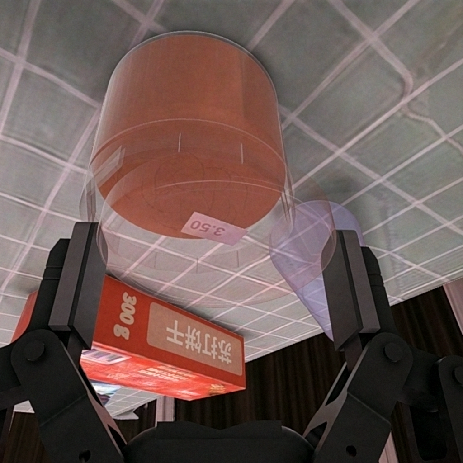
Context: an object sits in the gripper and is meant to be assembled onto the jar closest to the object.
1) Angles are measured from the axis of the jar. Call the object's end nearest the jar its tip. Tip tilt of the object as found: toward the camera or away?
As found, the tip is tilted 2° away from the camera.
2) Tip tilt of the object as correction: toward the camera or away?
As correction, the tip should be tilted 2° toward the camera.
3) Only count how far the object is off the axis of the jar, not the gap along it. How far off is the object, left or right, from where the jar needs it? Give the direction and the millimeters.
10 mm right
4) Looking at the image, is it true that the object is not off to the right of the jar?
No
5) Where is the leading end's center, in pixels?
(218, 234)
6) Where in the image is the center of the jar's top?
(190, 225)
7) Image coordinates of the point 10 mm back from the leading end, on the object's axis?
(218, 257)
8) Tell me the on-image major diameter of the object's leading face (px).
230
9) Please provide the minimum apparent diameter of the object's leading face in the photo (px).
139
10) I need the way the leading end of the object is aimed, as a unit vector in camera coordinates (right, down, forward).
[-0.02, -0.80, 0.59]
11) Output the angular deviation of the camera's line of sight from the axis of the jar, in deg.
54
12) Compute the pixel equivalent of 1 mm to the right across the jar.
2.7
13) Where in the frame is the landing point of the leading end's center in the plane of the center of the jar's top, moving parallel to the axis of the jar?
(217, 225)
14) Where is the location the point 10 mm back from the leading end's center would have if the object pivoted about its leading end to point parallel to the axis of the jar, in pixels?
(218, 257)
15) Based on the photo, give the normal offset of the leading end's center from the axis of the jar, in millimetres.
10
